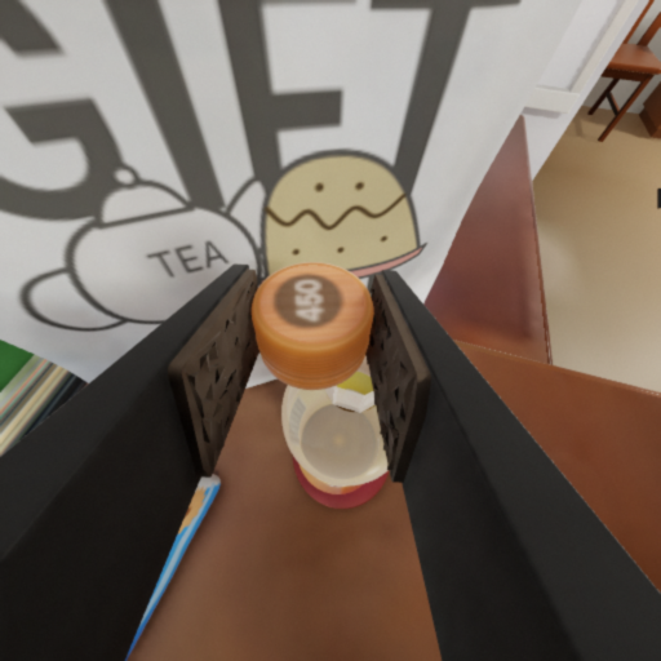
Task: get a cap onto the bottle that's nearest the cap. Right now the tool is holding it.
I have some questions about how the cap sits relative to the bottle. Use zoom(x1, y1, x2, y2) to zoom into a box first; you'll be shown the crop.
zoom(140, 210, 440, 510)
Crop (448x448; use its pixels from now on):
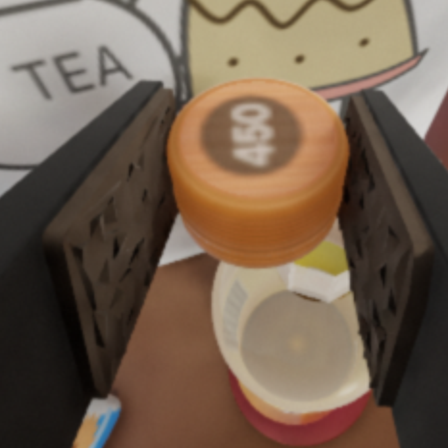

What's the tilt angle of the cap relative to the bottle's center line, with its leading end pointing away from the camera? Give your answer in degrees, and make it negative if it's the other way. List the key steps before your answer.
If it were straight, the cap would be seen about 29° from end-on
It's seen about 34° from end-on
Its upper end leans 34 - 29 = 5° further from the camera, so its leading end points nearer to the camera
=> -5
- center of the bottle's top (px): [327, 224]
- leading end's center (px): [259, 196]
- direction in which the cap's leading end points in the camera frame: [-0.04, 0.59, 0.80]
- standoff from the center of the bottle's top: 11.3 mm
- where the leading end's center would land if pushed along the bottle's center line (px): [261, 220]
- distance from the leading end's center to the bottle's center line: 14.9 mm
